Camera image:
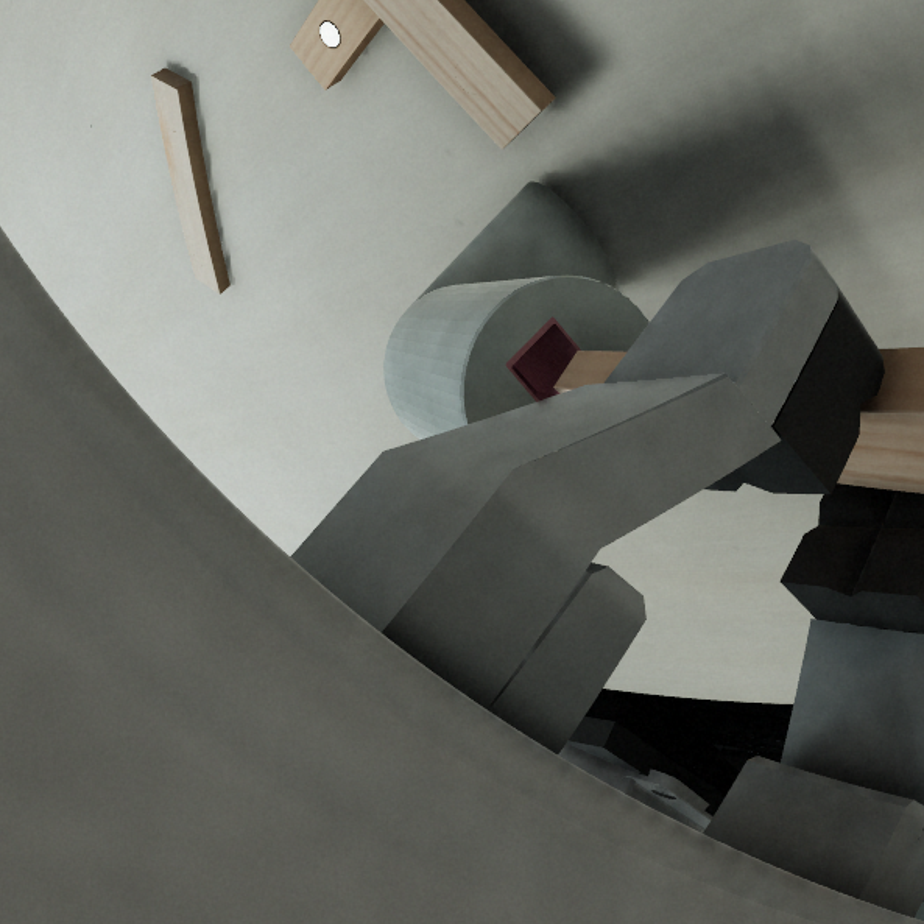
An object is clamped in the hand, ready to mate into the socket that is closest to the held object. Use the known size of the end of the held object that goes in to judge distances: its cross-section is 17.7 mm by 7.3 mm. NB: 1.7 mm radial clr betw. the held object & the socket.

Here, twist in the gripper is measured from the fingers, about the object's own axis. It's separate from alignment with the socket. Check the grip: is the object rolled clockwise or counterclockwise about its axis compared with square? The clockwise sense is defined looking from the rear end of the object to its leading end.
counterclockwise

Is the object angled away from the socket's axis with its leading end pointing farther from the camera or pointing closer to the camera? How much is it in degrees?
1.3° closer

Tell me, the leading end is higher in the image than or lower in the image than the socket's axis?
lower

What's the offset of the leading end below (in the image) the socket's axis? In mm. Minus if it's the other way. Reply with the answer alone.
0.6

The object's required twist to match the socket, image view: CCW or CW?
CW

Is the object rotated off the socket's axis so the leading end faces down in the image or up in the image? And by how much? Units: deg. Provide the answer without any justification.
2.1° down

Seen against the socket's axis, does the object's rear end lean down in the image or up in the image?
up

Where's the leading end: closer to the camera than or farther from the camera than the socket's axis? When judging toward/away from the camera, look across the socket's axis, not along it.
farther

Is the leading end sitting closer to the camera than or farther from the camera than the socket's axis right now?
farther

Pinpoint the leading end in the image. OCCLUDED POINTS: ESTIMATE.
x=604, y=401

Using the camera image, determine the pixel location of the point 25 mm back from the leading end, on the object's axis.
x=703, y=411

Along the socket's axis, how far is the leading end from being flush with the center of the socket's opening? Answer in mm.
7.8 mm

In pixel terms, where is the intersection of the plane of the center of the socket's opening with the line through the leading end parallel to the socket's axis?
x=581, y=396

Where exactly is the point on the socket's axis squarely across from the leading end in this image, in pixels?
x=595, y=395
